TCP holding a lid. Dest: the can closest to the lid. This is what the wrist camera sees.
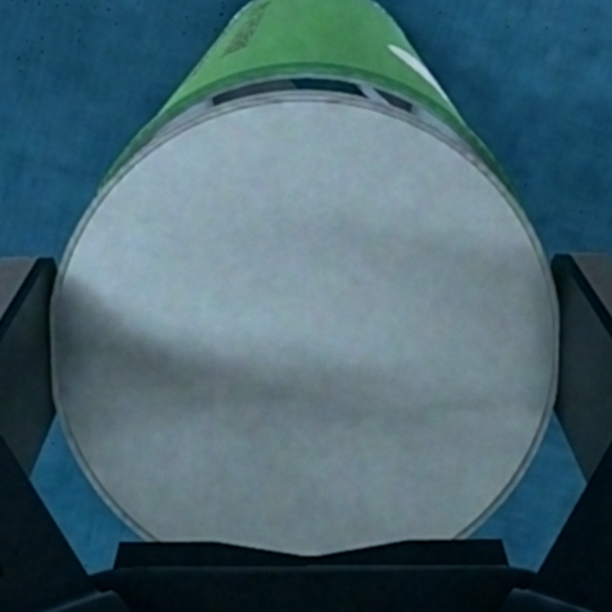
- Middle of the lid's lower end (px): (304, 336)
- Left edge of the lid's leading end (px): (57, 328)
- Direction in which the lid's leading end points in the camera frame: [0.00, -0.12, 0.99]
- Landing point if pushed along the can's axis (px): (304, 323)

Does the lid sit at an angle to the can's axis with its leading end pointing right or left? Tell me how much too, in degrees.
1° left

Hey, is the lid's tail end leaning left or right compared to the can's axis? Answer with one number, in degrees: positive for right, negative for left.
1

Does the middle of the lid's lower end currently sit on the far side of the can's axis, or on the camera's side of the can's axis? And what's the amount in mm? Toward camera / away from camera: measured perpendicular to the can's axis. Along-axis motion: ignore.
3.7 mm to the far side

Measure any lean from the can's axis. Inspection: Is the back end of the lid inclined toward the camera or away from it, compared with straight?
The back end is inclined 5° toward the camera.

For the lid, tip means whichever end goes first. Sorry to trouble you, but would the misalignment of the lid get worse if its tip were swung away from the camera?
Yes

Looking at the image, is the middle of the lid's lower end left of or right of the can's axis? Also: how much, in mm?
0.0 mm
